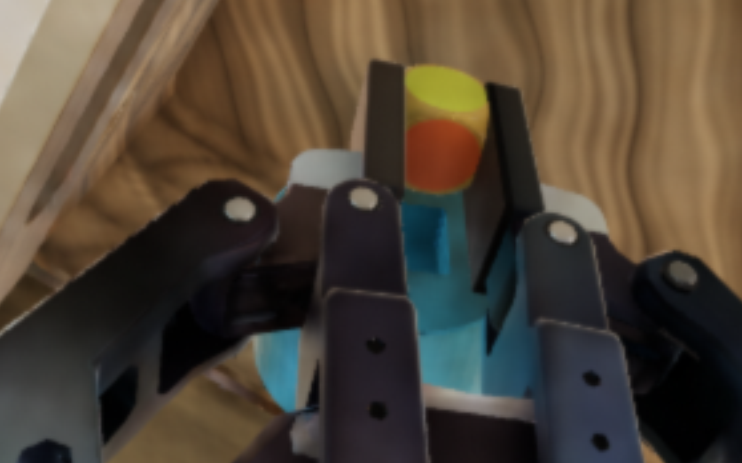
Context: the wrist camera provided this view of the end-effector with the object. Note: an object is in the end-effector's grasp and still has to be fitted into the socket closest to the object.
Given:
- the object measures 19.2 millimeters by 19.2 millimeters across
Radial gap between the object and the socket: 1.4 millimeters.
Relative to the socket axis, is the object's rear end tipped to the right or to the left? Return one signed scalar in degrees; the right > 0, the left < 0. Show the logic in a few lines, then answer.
Leading end at (423, 167)
10 mm back along its center line: (435, 127)
If it were straight, that would be at (432, 126)
The difference has a component of 2.8 px to the right
At about 5.01 px/mm, that's 2.8 / 5.01 = 0.6 mm
Its rear end leans asin(0.6 / 10) = 3° that way, so its leading end points to the left
Answer: 3
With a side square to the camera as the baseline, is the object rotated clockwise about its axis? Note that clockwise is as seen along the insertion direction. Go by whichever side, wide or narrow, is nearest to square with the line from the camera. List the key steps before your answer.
Across its leading end, its midline runs from (378, 159) to (469, 174)
Square to the camera, that would run from (379, 154) to (468, 180)
So it's rolled about 11° anticlockwise
Answer: no
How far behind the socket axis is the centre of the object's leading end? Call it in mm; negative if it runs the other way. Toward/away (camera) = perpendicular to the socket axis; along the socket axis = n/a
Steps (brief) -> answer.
Leading end at (423, 167), socket at (398, 233)
Gap along the axis ≈ 18.9 mm
Pushed straight in, it lands at (409, 237)
Its miss has a component of 1.3 px toward the viewer
Scale that way ≈ 2.96 px/mm
Offset = 1.3 / 2.96 = 0.4 mm
Answer: -0.4
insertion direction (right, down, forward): [-0.15, 0.85, 0.51]
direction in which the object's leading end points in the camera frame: [-0.21, 0.84, 0.50]
